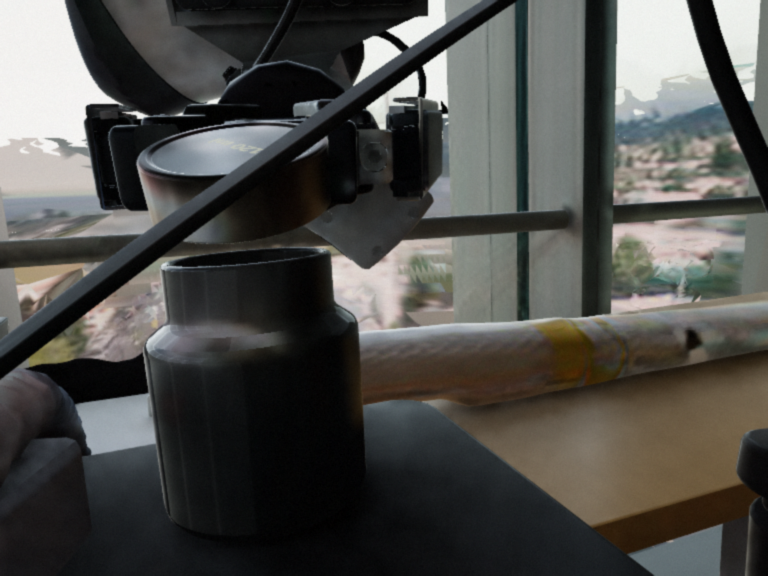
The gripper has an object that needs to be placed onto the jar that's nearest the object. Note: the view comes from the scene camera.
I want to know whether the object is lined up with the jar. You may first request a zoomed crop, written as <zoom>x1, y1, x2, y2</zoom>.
<zoom>100, 60, 390, 350</zoom>
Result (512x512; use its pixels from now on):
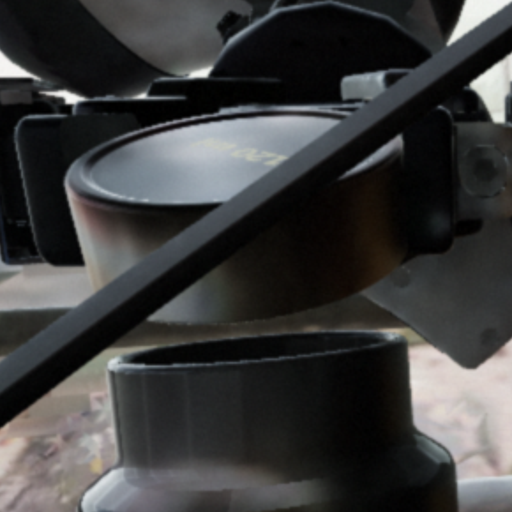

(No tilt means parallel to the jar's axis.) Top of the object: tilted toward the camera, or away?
Toward

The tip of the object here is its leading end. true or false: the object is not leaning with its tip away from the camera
false

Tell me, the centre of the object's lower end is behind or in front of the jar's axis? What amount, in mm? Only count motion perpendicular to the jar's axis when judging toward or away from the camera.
Unclear from this view: probably between 2 mm in front and 11 mm behind. A closer look or another angle would help.

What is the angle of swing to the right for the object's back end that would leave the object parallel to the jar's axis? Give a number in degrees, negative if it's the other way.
4

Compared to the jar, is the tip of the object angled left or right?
Right.
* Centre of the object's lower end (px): (257, 255)
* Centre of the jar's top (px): (263, 344)
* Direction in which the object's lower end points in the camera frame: [0.02, 0.85, 0.52]
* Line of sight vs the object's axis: 69°
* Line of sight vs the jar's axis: 85°
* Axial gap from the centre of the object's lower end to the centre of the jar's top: 14 mm
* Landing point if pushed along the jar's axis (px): (265, 344)
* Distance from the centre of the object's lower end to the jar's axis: 0 mm
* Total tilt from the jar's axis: 22°
